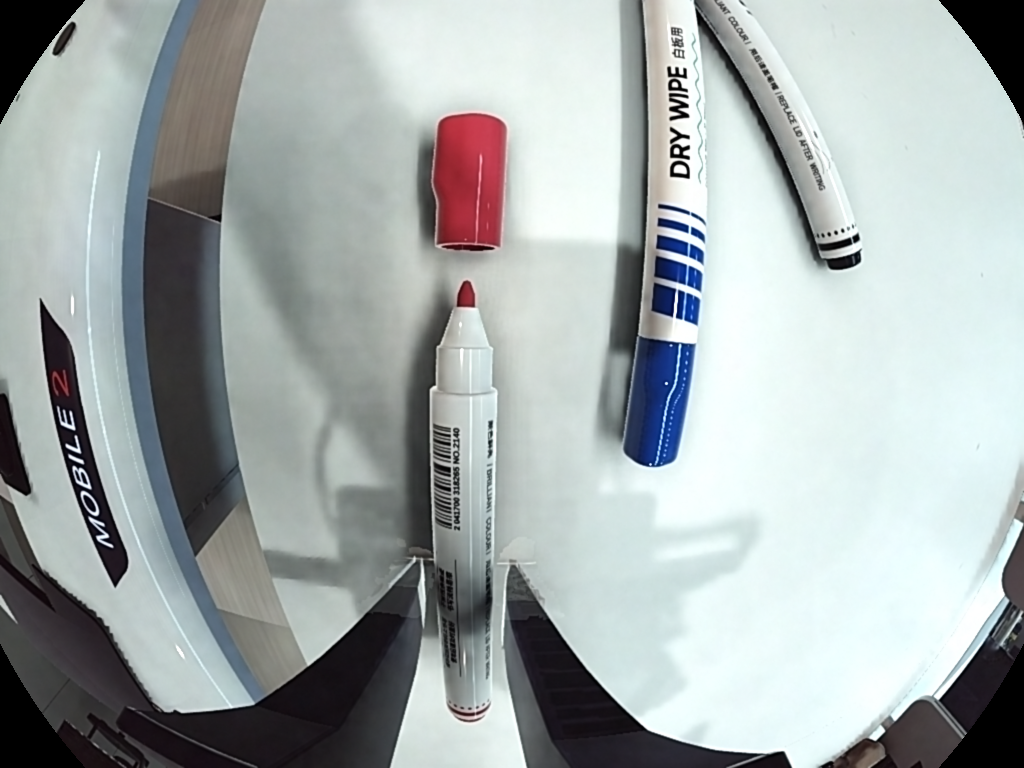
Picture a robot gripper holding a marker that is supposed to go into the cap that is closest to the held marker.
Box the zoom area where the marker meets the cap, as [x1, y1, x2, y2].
[330, 210, 530, 410]
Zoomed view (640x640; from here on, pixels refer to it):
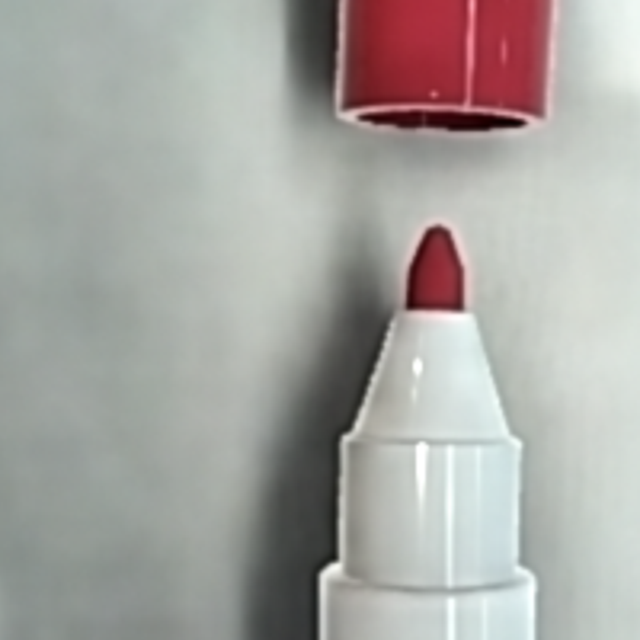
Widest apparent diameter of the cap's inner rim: 172 px
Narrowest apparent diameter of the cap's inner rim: 20 px
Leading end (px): (438, 224)
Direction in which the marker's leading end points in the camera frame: [0.04, -0.99, -0.15]

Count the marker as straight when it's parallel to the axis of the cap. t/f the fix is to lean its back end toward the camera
false

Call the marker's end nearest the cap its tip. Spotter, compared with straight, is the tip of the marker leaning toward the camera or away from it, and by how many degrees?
Away from the camera, 4°
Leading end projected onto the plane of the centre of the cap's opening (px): (443, 111)

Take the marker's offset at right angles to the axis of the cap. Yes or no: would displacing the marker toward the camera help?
No

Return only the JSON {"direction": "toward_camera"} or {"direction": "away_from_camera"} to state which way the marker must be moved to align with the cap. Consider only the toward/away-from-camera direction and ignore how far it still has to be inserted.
{"direction": "away_from_camera"}
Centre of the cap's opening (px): (442, 120)
